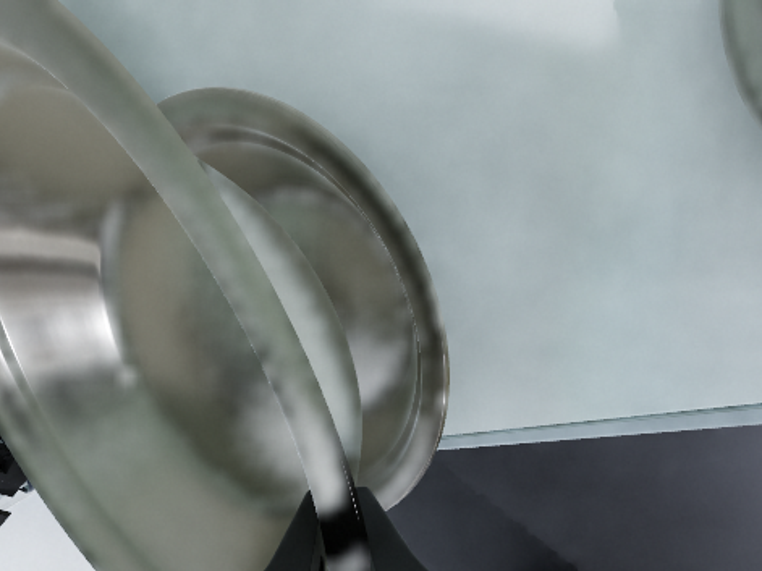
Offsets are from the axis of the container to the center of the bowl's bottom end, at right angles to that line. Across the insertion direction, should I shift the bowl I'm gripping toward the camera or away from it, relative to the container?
I should shift it away from the camera.

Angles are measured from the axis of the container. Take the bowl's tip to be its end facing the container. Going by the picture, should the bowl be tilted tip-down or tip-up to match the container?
tip-up

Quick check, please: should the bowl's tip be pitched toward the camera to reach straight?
No

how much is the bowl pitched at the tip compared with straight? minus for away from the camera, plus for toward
+3.0°
